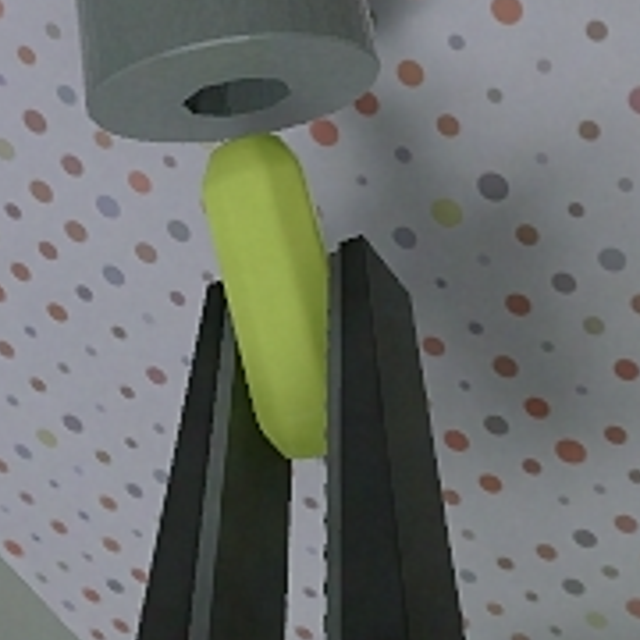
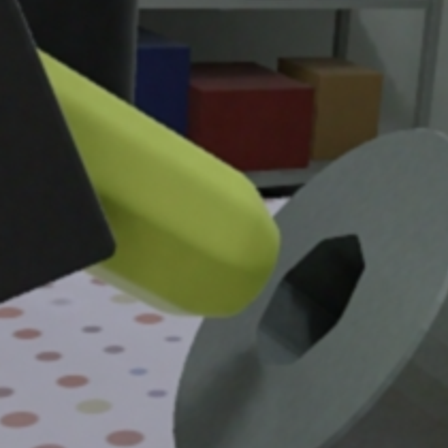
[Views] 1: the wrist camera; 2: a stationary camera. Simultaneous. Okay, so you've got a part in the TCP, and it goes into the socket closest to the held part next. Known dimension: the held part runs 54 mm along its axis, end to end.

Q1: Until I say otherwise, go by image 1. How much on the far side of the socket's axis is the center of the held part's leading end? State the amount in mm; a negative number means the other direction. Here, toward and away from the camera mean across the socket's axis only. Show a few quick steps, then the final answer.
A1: Image 1: leading end at [244, 142], socket at [237, 98]
Image 2: leading end at [251, 271], socket at [308, 298]
Let g be the gap along the axis, d the offset away from image 1's camera, and s the offset to the right in image 1
s ≈ -0.1 mm
In image 1 it looks 8.1 mm out along the axis: 0.94 g + 0.33 d = 8.1
In image 2 it looks 1.4 mm across the axis (down is positive): 0.81 d + 0.58 s = 1.4
Solving: g = 8.0 mm, d = 1.8 mm
Answer: +1.8
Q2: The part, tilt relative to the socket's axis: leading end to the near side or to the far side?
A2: Near side
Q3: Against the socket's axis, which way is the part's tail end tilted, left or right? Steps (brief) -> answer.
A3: Leading end at [244, 142]
50 mm back along its center line: [318, 427]
If it were straight, that would be at [290, 436]
The difference has a component of 29.5 px right
At about 6.14 px/mm, that's 29.5 / 6.14 = 4.8 mm
Its tail end leans asin(4.8 / 50) = 6° that way, so its leading end points left
Answer: Right
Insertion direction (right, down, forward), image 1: [-0.18, -0.94, 0.30]
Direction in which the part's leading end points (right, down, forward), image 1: [-0.27, -0.93, 0.24]
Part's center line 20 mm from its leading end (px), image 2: [115, 194]
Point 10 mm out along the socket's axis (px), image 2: [248, 254]
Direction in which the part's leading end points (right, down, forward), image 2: [0.77, 0.46, 0.44]
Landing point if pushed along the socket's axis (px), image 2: [298, 305]
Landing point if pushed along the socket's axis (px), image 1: [237, 101]
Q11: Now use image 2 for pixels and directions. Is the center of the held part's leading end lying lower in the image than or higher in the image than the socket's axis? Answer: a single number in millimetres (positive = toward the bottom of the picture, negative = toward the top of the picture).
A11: +1.4
